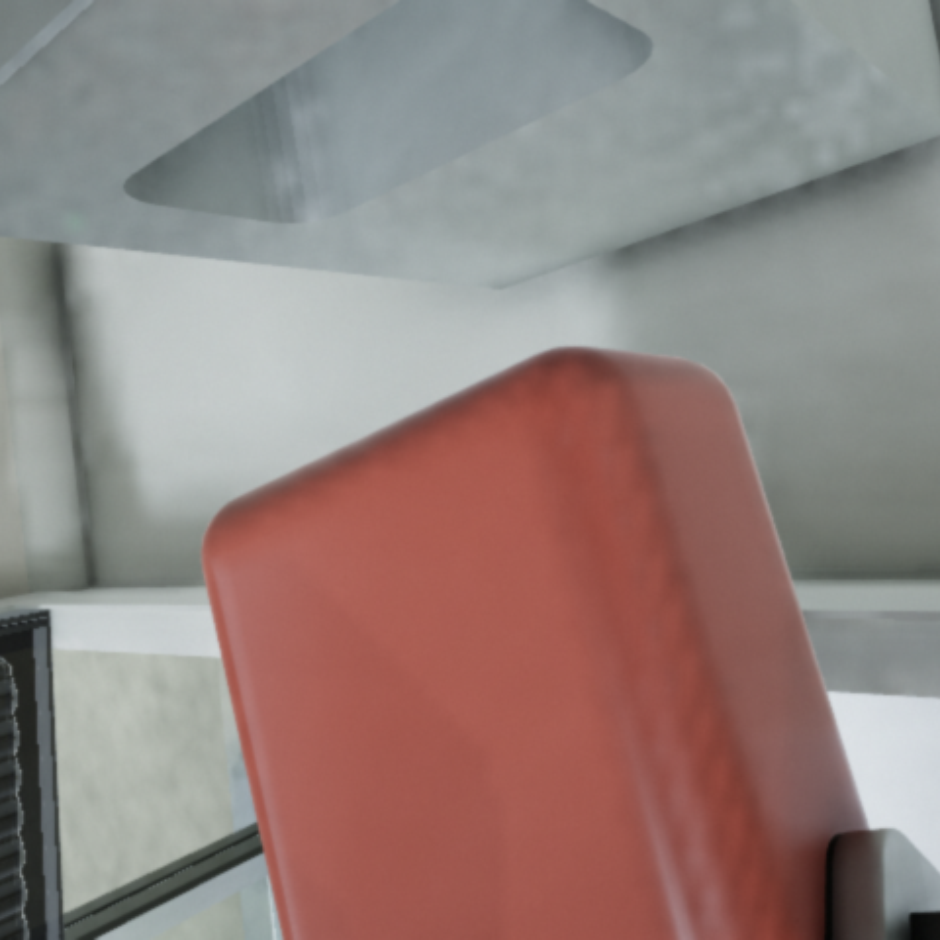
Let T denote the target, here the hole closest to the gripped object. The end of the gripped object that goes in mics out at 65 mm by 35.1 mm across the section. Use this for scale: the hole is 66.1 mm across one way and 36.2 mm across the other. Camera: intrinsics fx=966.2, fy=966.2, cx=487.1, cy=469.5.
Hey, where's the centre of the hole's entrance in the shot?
(372, 128)
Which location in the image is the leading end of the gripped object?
(437, 430)
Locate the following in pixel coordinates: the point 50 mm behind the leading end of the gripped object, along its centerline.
(546, 854)
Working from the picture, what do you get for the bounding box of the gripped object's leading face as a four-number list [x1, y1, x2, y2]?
[201, 329, 700, 504]
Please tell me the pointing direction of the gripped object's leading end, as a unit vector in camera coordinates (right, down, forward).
[-0.25, -0.95, 0.15]
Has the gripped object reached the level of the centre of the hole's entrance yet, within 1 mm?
No
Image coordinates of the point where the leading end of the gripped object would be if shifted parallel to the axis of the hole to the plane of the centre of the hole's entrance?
(383, 119)
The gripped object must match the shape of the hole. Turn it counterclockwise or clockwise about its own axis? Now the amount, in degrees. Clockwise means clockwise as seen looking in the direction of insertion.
Counterclockwise, 0.5°
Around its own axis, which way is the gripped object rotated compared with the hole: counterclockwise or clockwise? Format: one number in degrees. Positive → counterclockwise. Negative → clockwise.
-0.5
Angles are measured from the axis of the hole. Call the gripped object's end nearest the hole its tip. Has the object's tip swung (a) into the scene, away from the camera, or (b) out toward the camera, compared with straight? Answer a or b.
a
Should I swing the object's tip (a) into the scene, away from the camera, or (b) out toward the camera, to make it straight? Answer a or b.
b
